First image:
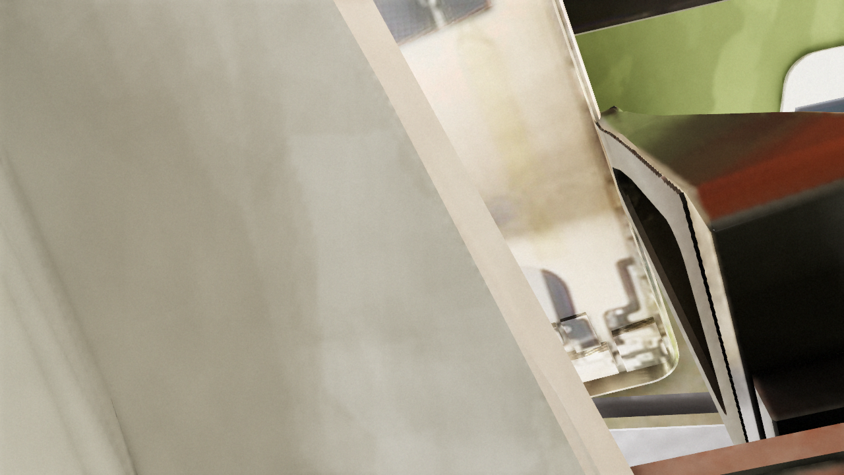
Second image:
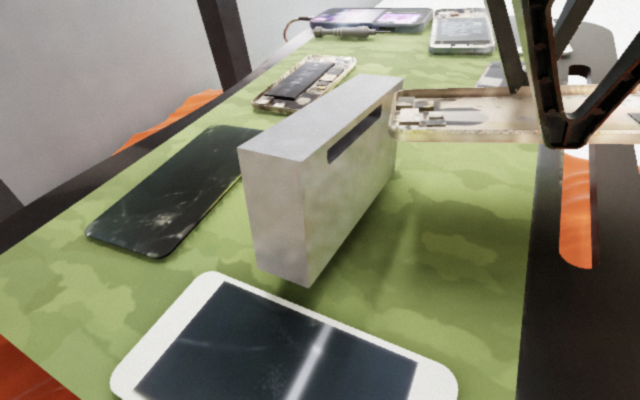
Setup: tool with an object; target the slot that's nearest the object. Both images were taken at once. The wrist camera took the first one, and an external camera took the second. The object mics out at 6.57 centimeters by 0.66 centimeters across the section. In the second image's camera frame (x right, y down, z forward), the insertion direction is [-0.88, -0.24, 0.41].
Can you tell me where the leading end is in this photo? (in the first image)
(566, 396)

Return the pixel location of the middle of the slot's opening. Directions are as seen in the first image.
(666, 404)

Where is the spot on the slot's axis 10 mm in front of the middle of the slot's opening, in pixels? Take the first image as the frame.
(667, 379)

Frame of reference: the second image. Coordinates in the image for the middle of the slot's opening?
(358, 130)

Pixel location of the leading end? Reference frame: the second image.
(390, 112)

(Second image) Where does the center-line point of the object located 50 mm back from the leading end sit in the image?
(491, 111)

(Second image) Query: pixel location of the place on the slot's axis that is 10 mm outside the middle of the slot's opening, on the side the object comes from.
(377, 134)

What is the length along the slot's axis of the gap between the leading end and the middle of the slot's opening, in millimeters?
6.9 mm

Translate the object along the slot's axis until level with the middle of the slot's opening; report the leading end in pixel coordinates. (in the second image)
(378, 110)

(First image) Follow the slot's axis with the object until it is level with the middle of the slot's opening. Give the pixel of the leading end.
(568, 412)

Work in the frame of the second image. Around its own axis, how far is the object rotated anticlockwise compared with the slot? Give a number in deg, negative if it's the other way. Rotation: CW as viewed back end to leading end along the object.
1

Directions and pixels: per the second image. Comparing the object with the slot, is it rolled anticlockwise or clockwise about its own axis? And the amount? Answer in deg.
anticlockwise, 1°

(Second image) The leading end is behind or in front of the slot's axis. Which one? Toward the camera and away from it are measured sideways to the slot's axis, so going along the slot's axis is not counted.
behind

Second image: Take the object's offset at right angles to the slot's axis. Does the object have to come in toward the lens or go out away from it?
in

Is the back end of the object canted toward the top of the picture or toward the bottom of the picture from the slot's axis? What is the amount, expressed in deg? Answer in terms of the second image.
up, 9°

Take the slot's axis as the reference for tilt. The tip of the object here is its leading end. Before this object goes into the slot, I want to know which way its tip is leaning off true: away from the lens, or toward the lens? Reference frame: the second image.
Toward the lens

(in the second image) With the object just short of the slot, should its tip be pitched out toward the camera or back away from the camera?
Back away from the camera

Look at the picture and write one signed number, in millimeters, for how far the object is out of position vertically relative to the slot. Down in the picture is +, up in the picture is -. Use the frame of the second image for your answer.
-11.4 mm

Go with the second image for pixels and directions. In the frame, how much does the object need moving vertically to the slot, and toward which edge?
11.4 mm, toward the bottom edge
